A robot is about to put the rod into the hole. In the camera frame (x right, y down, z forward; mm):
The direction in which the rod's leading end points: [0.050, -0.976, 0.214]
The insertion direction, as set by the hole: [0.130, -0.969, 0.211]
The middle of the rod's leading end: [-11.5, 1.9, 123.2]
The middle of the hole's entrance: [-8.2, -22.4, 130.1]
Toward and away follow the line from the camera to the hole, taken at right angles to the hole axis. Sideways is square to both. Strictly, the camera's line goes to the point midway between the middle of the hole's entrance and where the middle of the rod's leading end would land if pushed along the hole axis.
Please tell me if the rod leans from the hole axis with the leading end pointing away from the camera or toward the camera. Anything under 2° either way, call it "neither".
neither
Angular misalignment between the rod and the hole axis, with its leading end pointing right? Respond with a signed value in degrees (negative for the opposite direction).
-5
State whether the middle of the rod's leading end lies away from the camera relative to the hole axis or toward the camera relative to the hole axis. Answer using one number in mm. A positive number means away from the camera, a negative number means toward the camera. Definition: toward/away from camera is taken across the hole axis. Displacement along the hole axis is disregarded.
-1.6
